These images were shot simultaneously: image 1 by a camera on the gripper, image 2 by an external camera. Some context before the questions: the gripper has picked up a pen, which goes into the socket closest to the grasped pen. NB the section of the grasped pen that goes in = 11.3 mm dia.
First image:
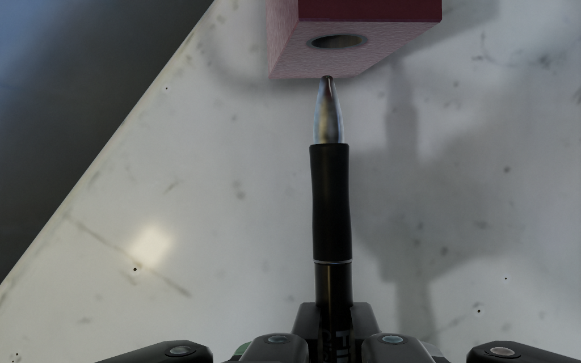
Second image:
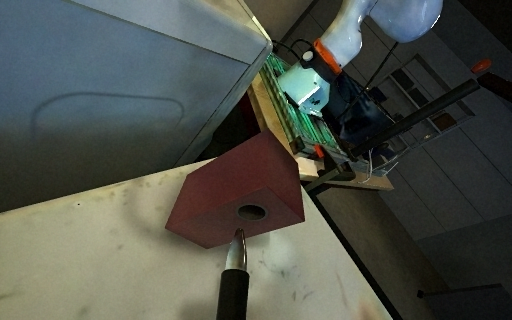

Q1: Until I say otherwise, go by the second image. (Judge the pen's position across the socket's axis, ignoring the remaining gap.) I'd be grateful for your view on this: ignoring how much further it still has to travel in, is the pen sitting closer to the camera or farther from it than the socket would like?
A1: farther
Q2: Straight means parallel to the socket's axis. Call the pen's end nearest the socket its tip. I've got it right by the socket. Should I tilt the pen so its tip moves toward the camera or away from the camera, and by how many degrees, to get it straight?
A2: Tip toward the camera, 2°
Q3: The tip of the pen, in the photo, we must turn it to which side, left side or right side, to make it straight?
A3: right
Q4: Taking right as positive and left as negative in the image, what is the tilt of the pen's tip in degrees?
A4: -2°
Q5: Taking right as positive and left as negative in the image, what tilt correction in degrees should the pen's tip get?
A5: 2°
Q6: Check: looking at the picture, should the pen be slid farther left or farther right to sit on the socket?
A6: Farther right
